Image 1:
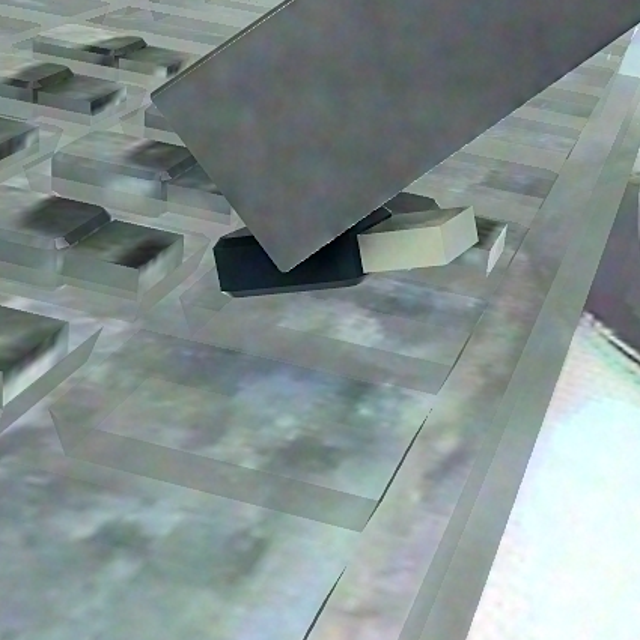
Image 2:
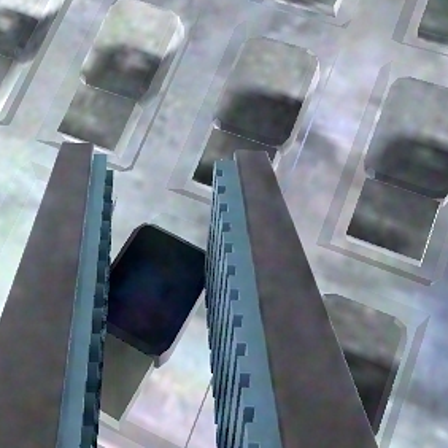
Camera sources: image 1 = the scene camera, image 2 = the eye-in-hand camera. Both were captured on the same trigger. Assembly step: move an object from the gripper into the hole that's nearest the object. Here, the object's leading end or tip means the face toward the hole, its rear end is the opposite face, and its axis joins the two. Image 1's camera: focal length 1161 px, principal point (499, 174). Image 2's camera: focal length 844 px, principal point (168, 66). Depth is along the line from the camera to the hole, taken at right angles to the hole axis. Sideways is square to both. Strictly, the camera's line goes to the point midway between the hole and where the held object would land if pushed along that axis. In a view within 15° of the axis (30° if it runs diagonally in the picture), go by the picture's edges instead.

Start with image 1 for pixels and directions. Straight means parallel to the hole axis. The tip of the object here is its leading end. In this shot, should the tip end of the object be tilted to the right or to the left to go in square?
It should be tilted to the left.
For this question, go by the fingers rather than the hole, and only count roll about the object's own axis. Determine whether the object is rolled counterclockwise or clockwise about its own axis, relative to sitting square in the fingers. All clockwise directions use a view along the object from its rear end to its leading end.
clockwise
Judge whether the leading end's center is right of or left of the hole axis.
right
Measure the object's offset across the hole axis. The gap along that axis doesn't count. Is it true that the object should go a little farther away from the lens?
Yes
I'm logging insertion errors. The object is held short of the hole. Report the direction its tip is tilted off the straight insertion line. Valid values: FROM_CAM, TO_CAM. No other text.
TO_CAM
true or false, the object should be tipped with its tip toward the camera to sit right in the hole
false
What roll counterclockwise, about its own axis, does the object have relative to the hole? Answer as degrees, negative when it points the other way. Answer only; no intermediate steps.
-4
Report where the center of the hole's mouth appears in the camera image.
(339, 299)
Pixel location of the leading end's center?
(351, 275)
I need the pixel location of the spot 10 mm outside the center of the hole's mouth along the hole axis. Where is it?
(347, 225)
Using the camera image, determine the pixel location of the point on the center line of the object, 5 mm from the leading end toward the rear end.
(343, 234)
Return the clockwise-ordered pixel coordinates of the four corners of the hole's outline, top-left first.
(174, 301), (242, 242), (491, 297), (454, 366)
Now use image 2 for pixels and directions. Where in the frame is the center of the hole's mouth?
(167, 328)
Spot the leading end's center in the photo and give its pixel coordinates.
(134, 328)
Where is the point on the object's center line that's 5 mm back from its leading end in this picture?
(134, 316)
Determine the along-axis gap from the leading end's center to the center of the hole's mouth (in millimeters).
5.3 mm
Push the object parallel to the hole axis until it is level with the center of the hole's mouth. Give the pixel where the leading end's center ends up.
(142, 333)
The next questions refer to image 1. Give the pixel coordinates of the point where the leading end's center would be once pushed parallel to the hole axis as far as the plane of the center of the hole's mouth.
(346, 315)
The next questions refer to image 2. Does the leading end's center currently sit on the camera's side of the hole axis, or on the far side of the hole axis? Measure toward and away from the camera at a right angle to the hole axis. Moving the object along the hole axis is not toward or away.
far side
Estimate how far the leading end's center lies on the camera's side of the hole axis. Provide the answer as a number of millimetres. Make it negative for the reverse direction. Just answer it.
-3.3
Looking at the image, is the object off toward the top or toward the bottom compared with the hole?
It's off toward the bottom of the image.
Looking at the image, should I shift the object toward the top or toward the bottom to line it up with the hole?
Shift it toward the top of the image.
